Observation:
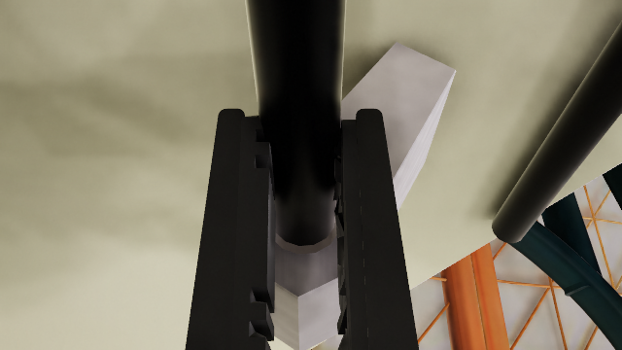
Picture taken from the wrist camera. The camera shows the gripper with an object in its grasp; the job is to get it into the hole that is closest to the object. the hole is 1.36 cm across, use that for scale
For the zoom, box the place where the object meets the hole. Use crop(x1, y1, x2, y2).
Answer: crop(140, 50, 390, 300)
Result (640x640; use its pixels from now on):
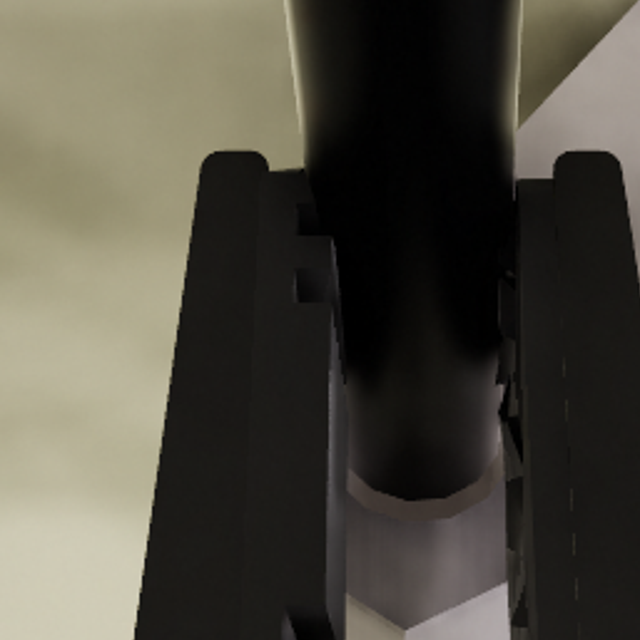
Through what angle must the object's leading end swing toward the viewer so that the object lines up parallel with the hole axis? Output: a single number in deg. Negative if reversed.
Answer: -6
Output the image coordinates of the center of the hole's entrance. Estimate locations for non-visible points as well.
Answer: (419,433)
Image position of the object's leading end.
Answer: (419,429)
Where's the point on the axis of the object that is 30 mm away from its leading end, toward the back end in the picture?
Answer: (409,131)
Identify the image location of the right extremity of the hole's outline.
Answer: (515,433)
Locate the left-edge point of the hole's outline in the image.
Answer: (323,434)
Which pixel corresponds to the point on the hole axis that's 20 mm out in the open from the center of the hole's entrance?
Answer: (419,282)
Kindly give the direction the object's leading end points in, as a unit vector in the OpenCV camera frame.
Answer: [0.01, 0.60, 0.80]
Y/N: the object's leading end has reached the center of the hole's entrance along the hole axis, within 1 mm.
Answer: yes
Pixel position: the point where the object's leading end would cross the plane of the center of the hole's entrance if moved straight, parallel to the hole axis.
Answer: (419,435)
